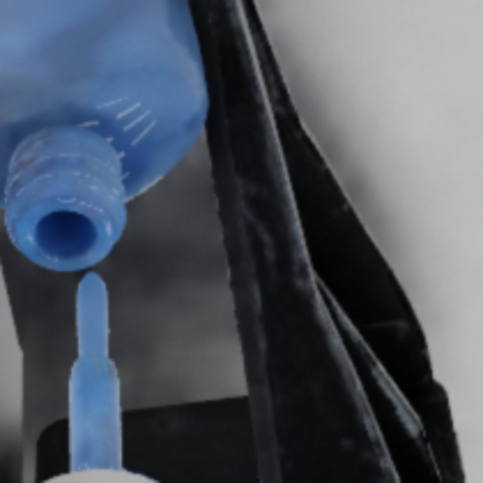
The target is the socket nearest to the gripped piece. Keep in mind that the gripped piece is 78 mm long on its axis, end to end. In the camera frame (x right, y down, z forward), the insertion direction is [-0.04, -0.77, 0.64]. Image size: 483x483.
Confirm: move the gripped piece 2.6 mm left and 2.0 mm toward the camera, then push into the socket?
Yes. It's already straight, so go ahead.
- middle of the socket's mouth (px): [65, 234]
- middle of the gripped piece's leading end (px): [91, 277]
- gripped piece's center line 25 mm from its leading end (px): [95, 454]
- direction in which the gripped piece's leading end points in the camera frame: [-0.04, -0.75, 0.66]
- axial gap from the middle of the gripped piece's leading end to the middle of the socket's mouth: 4.4 mm
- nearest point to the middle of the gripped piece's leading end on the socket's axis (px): [66, 263]
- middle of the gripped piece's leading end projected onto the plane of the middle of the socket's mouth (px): [90, 248]
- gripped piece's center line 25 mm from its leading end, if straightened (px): [96, 459]
